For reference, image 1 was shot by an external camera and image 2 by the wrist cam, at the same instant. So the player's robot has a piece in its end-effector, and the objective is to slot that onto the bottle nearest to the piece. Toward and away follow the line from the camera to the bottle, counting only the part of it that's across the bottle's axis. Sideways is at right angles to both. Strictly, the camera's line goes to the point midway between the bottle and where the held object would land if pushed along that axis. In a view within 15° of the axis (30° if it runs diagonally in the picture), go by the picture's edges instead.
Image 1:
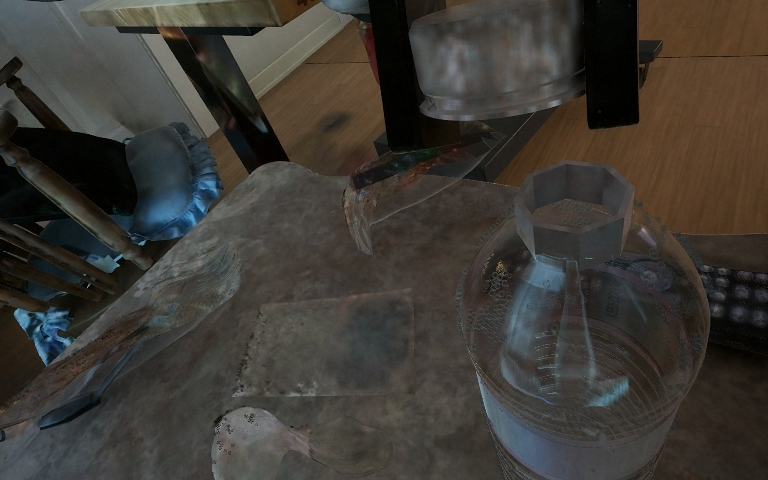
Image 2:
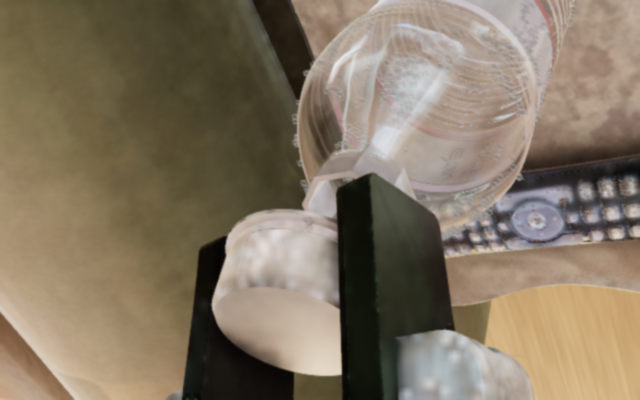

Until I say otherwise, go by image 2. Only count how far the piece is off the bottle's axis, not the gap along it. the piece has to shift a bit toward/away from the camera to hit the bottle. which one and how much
away, 13 mm

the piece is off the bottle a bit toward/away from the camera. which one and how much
toward, 13 mm

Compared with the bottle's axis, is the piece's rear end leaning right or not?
yes

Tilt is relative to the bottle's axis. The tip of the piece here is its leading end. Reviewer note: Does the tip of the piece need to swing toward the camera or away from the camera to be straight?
The tip needs to swing 6° away from the camera.

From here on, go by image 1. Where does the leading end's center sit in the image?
(504, 92)

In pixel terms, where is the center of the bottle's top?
(571, 194)

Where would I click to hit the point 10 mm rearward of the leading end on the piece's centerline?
(499, 30)

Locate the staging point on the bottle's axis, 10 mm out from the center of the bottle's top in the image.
(571, 157)

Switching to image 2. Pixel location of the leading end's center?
(308, 265)

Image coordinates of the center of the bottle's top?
(351, 216)

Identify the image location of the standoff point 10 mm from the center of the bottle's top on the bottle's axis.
(334, 242)

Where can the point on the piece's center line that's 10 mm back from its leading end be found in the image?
(293, 313)

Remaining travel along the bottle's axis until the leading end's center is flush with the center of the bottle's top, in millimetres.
31 mm

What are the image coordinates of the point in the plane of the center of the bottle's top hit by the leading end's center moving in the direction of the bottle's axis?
(367, 173)

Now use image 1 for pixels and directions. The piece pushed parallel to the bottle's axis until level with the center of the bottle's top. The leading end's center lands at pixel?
(518, 218)

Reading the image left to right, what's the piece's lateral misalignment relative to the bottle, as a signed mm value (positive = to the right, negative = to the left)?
-11 mm

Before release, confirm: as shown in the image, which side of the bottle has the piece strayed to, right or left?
Left
